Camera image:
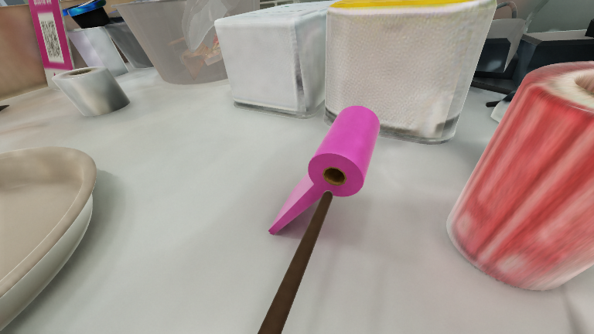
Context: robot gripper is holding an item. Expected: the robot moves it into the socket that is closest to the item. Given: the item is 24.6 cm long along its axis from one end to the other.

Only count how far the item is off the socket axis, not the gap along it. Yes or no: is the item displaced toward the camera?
No
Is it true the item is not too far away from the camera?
No
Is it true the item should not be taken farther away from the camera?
Yes
